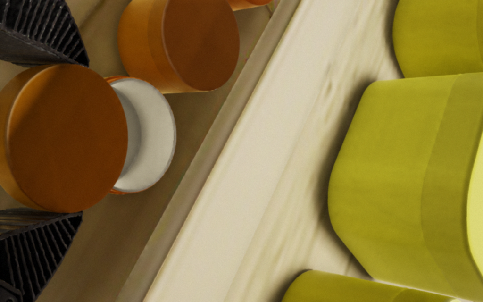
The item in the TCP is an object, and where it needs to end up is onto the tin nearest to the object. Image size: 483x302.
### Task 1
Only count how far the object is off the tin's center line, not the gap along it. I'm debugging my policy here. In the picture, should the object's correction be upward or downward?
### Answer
Upward
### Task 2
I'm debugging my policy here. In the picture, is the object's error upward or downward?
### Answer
Downward
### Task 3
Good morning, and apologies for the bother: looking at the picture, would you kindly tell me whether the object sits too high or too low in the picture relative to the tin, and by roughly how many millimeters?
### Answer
Too low, by 2 mm
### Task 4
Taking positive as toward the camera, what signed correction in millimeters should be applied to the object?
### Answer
-41 mm
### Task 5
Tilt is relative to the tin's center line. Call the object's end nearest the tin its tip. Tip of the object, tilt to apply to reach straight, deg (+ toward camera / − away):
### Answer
-8°
